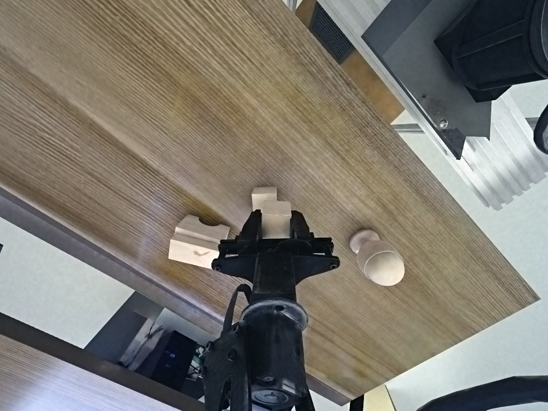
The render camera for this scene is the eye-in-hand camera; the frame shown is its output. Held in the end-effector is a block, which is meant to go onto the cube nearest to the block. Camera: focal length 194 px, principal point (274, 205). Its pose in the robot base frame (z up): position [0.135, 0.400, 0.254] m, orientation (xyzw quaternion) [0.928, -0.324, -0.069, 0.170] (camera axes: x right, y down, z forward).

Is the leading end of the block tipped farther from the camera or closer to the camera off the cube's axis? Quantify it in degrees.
8° closer
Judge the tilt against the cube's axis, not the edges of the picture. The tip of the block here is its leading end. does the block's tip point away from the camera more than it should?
no
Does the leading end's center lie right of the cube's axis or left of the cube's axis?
right
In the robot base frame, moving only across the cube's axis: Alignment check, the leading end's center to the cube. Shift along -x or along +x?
-x
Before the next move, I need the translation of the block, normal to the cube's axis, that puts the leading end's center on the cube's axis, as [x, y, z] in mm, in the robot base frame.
[-11.1, 9.3, 0.0]
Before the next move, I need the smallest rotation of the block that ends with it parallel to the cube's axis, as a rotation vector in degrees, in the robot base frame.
[-6, 5, 0]
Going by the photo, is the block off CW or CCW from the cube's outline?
It's off 6° CW.
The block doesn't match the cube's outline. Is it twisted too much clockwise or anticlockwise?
clockwise
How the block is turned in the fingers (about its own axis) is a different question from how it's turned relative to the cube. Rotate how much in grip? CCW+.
+5°
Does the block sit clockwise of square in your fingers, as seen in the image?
Yes
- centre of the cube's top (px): (264, 205)
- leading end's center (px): (276, 211)
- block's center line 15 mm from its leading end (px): (276, 218)
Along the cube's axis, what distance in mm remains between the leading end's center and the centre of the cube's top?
Can't tell exactly from this far: probably 16 to 41 mm. A closer look would help.
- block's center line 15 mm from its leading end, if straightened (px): (275, 217)
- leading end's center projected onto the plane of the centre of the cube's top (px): (276, 205)
